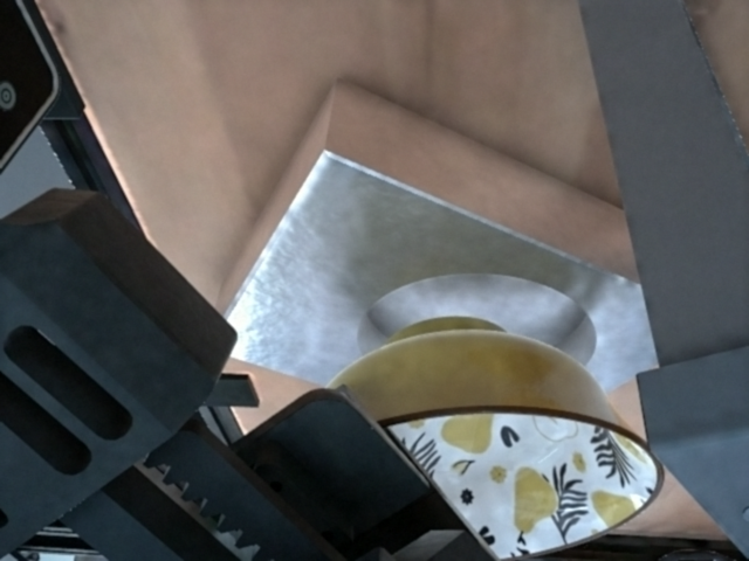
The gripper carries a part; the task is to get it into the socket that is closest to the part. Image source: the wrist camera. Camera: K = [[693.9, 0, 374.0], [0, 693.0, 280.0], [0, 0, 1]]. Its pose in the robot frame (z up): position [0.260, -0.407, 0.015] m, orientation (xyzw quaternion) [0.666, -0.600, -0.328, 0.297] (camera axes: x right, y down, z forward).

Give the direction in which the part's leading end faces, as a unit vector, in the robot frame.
[-0.05, 0.12, -0.99]
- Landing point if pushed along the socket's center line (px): (446, 345)
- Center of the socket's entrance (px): (474, 346)
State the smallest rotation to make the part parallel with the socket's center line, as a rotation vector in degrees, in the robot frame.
[-7, -3, 0]
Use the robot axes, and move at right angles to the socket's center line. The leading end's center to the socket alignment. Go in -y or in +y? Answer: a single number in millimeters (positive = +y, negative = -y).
-9.8
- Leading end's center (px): (446, 355)
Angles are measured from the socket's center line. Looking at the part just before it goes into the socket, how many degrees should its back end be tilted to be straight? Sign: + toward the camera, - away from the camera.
-2°
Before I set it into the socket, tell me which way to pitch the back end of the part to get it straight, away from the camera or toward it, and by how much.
Away from the camera by 2°
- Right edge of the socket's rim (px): (595, 348)
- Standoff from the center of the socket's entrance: 4.2 mm
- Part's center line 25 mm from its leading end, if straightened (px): (445, 417)
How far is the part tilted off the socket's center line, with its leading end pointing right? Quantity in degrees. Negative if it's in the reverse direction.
-7
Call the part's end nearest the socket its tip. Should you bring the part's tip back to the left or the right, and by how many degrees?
The right, 7°
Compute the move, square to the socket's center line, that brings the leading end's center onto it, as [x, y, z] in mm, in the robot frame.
[1.5, -9.8, 0.0]
